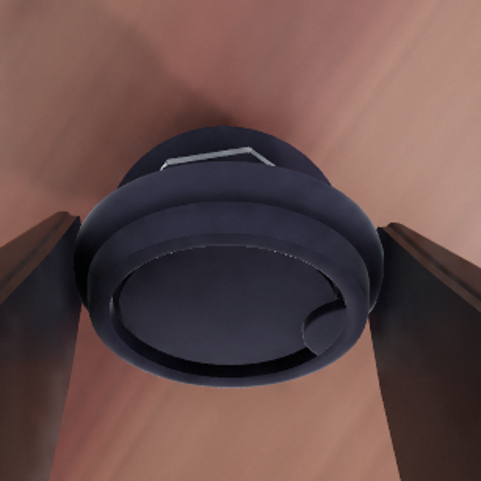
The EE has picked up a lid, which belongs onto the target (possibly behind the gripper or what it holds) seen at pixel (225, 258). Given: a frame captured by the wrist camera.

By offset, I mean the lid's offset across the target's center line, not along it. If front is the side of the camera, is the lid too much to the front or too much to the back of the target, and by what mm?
Too much to the front, 4 mm.

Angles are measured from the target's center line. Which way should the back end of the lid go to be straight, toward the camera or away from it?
Toward the camera, by 35°.

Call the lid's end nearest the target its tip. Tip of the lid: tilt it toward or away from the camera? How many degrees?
Away, 35°
